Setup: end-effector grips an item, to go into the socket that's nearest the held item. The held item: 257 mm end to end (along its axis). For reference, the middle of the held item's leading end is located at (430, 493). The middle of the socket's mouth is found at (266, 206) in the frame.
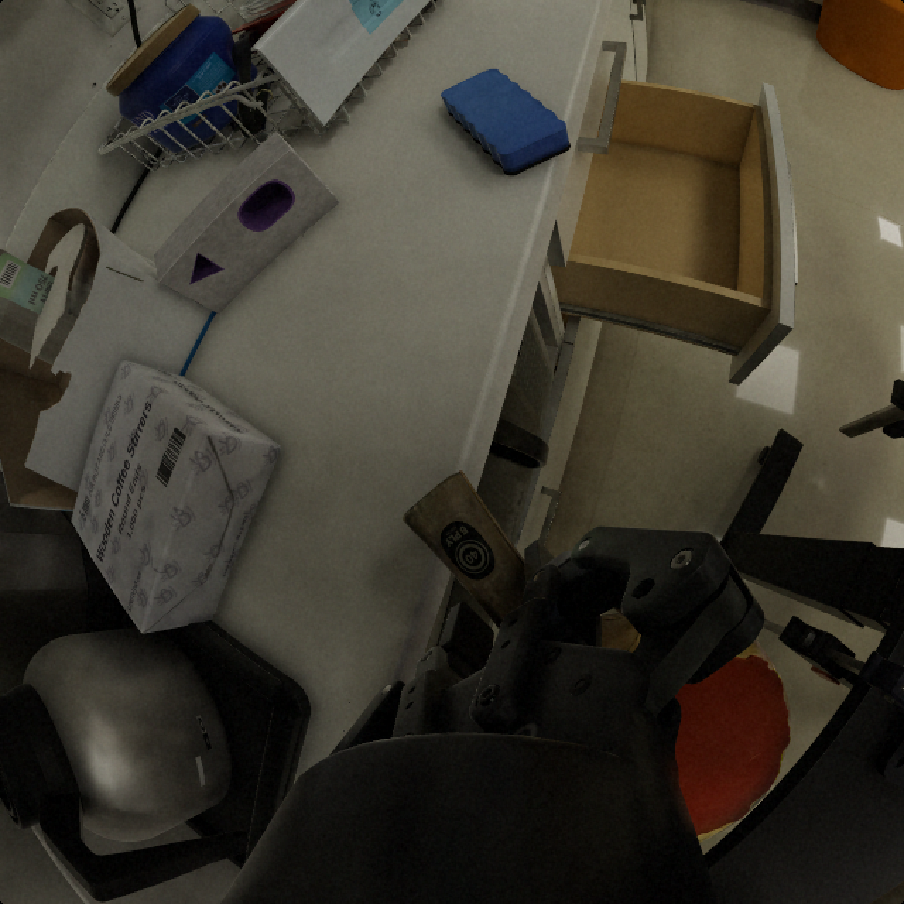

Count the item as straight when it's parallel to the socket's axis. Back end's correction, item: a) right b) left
b
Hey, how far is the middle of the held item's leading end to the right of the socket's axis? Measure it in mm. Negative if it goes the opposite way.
0
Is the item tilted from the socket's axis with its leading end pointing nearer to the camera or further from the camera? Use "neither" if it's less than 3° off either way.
nearer
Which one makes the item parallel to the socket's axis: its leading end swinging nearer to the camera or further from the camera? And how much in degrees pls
7° further
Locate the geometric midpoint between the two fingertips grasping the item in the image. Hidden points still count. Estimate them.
(509, 591)
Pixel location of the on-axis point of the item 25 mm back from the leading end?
(465, 539)
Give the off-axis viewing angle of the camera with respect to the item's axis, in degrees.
83
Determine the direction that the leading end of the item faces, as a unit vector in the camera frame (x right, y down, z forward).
[-0.60, -0.78, 0.16]
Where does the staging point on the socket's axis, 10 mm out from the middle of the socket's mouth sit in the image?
(270, 212)
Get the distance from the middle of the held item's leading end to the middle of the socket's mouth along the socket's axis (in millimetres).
243
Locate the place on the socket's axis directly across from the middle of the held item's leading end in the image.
(431, 493)
